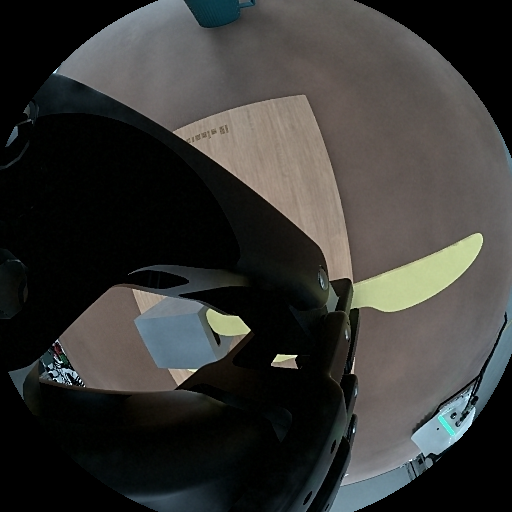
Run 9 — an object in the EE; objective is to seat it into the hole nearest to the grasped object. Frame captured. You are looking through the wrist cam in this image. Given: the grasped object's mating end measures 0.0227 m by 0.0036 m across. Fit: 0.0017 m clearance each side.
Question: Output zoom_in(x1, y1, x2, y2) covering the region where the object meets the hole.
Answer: zoom_in(170, 280, 270, 380)
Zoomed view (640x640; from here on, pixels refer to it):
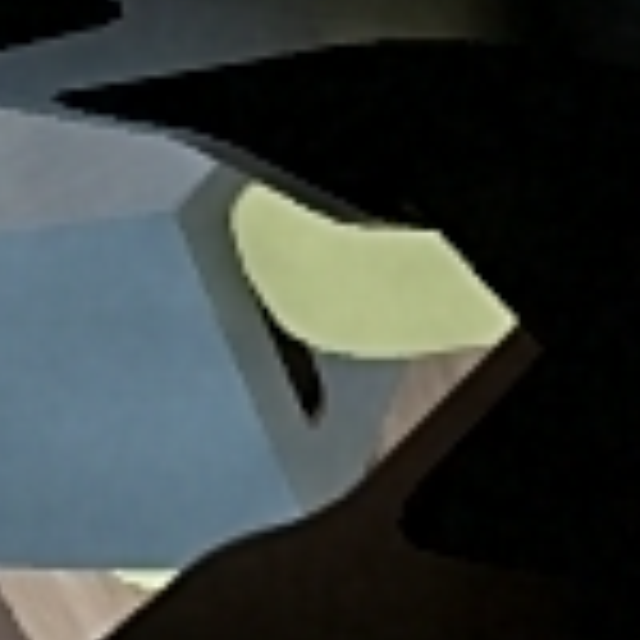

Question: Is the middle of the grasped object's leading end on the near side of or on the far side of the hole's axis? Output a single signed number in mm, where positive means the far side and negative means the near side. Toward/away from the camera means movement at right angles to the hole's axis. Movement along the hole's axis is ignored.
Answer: -8.3

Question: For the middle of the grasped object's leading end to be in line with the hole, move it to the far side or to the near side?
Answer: Far side

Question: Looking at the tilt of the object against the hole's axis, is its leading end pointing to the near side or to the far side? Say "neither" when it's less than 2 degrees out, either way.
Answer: Far side

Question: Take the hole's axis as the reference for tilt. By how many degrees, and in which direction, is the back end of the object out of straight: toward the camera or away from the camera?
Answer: 16°, toward the camera

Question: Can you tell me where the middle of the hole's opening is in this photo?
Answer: (279, 314)

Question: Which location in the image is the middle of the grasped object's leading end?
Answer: (253, 273)

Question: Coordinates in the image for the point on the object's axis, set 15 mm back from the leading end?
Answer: (365, 258)

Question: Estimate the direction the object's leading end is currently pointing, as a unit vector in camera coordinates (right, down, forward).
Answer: [-0.87, 0.29, 0.40]

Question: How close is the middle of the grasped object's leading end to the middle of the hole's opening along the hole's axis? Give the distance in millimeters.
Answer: 1.7 mm

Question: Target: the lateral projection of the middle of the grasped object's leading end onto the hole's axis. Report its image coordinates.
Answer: (292, 312)

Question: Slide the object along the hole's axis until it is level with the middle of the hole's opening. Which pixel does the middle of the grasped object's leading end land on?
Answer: (239, 275)

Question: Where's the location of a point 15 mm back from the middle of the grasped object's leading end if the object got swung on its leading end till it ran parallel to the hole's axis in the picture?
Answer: (384, 254)
